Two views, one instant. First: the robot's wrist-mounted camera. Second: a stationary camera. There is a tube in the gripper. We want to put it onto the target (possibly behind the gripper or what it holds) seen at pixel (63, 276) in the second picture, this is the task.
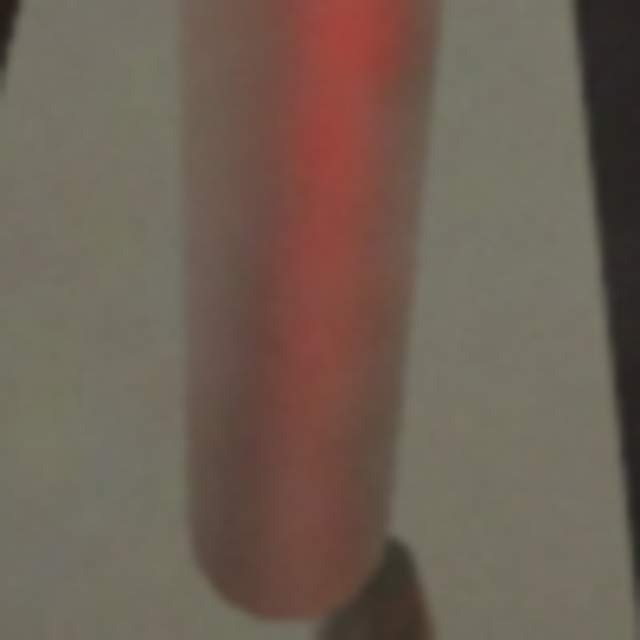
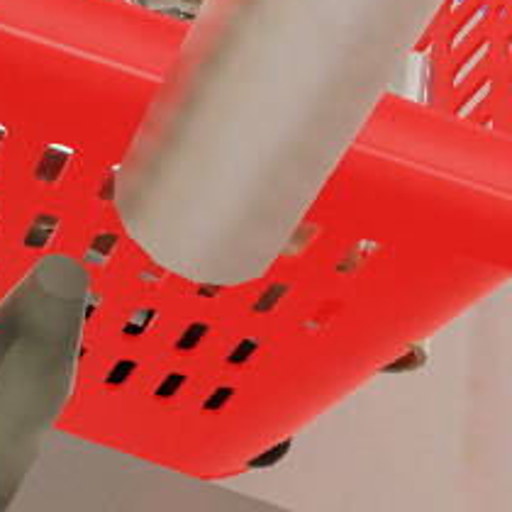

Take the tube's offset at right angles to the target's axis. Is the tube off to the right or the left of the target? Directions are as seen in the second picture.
It's off to the right.
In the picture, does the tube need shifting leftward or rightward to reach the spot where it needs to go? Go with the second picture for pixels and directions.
It needs shifting leftward.
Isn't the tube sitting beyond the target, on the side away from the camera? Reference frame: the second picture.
Yes
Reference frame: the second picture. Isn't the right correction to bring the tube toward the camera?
Yes
